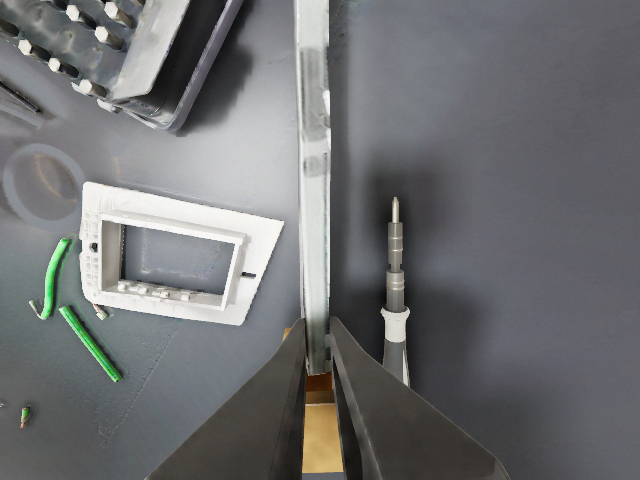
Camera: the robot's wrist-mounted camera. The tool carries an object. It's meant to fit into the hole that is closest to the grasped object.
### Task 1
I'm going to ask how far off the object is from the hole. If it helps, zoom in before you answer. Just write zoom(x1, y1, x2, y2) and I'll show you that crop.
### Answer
zoom(250, 270, 390, 410)
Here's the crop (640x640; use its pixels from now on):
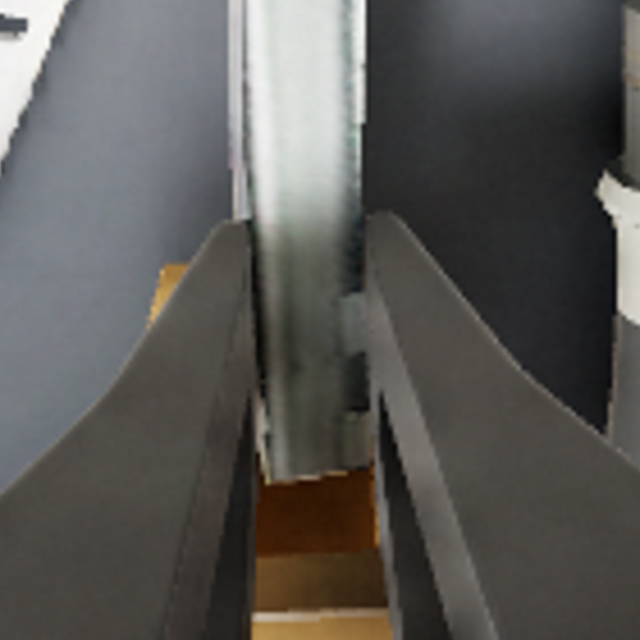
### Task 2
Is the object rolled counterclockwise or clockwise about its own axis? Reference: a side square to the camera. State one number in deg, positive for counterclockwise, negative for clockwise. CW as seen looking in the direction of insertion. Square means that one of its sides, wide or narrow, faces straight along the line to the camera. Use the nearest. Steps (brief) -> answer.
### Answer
Across its leading end, its midline runs from [255, 450] to [358, 434]
Square to the camera, that would run from [255, 444] to [360, 440]
So it's rolled about 10° counterclockwise
Answer: 10
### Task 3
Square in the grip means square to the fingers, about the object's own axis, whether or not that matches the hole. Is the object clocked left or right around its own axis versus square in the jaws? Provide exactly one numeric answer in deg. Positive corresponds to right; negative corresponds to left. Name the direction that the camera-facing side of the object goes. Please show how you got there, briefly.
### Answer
Across its leading end, its midline runs from [255, 450] to [358, 434]
Square in the fingers, that would run from [255, 444] to [360, 440]
So it's rolled about 10° right
Answer: 10
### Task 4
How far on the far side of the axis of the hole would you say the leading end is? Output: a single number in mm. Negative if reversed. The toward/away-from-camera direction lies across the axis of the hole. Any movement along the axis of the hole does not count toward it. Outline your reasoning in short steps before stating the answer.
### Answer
Leading end at [307, 442], hole at [309, 499]
Gap along the axis ≈ 2.9 mm
Pushed straight in, it lands at [308, 468]
Its miss has a component of 31.0 px farther from the camera
Scale that way ≈ 7.24 px/mm
Offset = 31.0 / 7.24 = 4.3 mm
Answer: 4.3
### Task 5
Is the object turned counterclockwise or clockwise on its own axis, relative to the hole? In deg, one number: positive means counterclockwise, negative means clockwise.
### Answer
12
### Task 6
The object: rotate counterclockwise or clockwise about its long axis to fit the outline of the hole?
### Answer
Clockwise
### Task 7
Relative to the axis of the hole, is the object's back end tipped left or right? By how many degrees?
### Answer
Right, 1 degree
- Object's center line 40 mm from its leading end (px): [296, 58]
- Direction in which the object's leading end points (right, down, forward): [0.02, 0.98, 0.20]
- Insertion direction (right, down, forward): [0.04, 0.98, 0.21]
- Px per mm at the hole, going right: 10.5
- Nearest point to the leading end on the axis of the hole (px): [308, 472]
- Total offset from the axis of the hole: 4.3 mm
